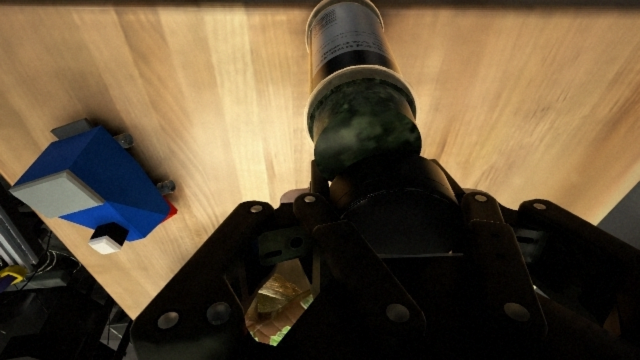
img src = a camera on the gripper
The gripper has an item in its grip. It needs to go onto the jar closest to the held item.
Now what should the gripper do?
Tilt the item's tail end 4° away from the viewer, pivoting on its leading end. Move the item 3.3 mm to the left and 20.6 mm toward the viewer. Then push it straight on.
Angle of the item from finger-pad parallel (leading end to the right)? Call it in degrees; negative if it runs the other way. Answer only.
0
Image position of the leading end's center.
(386, 201)
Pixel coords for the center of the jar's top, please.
(367, 153)
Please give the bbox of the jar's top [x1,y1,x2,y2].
[313, 106, 422, 190]
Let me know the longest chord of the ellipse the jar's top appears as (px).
109 px
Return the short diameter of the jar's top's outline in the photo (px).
82 px
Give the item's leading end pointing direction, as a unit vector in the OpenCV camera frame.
[-0.01, -0.64, 0.77]
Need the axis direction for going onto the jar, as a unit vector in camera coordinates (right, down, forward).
[-0.02, -0.70, 0.71]
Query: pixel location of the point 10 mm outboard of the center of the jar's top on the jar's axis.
(370, 170)
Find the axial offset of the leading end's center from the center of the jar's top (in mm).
7.8 mm
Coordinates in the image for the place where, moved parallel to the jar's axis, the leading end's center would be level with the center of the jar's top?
(383, 187)
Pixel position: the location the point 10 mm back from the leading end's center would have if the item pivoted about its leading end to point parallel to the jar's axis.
(390, 220)
